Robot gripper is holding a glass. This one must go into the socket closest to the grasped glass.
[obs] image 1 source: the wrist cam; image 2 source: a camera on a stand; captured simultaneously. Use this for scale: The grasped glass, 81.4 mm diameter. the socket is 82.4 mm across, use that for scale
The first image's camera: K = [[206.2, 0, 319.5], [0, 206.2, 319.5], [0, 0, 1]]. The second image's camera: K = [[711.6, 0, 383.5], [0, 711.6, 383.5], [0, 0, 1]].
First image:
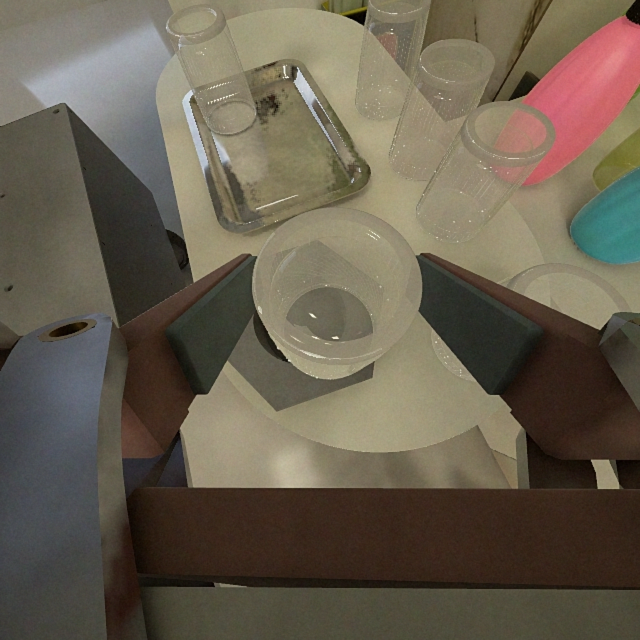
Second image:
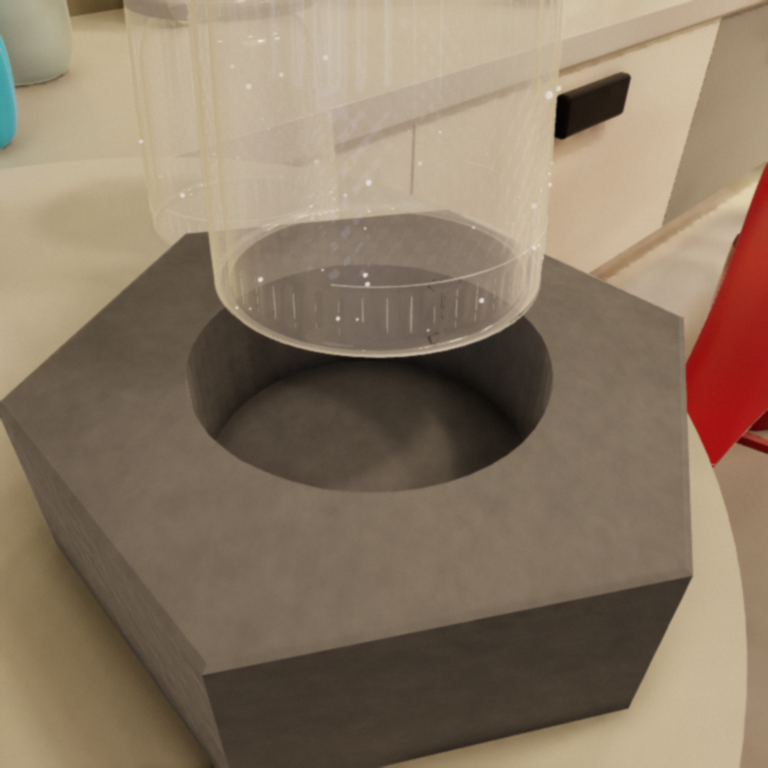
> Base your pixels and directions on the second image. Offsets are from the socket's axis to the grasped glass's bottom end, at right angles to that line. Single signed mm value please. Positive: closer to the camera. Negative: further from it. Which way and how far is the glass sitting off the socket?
-28.5
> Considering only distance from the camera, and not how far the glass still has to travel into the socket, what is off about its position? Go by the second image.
It is too far from the camera
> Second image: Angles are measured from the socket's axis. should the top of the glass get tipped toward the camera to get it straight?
yes
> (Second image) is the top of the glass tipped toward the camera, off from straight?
no
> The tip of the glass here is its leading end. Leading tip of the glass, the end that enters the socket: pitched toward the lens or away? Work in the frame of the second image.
Toward the lens
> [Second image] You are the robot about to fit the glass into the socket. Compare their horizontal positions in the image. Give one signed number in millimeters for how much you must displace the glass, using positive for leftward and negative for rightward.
+1.8 mm
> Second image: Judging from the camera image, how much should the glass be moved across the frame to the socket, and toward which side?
1.8 mm toward the left
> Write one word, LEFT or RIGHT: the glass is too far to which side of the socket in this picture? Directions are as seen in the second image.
RIGHT
